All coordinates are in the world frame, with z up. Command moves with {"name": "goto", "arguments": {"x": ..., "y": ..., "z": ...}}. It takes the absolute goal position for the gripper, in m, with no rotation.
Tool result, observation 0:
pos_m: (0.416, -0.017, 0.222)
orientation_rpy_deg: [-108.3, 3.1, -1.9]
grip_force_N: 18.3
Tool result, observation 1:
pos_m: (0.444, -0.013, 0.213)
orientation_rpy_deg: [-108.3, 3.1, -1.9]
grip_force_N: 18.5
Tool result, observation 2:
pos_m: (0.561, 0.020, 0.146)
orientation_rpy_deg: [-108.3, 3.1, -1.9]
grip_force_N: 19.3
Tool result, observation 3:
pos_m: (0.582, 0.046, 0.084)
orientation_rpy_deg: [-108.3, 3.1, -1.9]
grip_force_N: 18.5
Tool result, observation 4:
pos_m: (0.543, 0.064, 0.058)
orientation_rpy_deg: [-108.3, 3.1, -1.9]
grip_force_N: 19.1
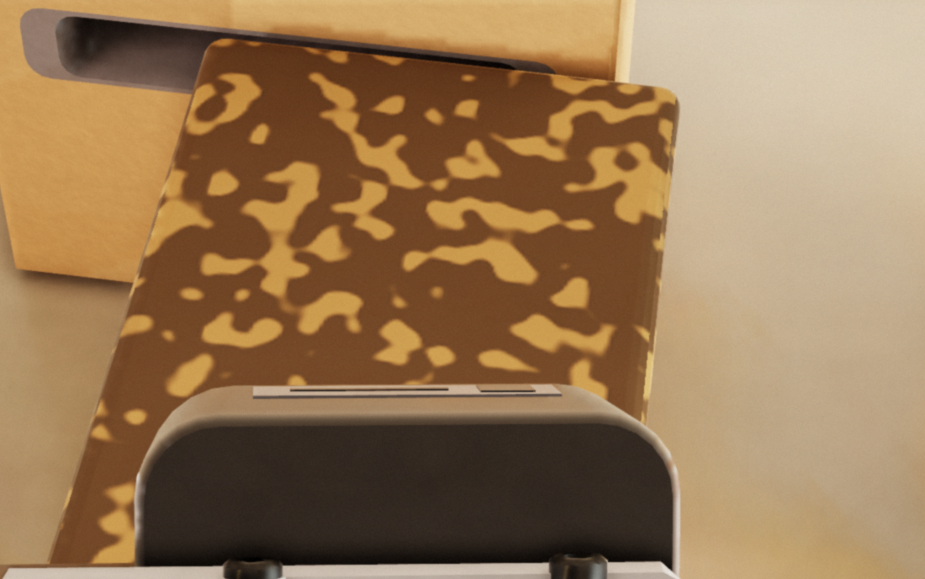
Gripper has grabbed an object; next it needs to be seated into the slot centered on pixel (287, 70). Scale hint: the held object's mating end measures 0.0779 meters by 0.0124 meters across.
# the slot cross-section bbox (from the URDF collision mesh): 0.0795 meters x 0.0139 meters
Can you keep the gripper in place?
{"name": "goto", "arguments": {"x": 0.543, "y": 0.064, "z": 0.058}}
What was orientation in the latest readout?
[-108.3, 3.1, -1.9]
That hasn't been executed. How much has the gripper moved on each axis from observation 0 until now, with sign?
(0.127, 0.081, -0.164)
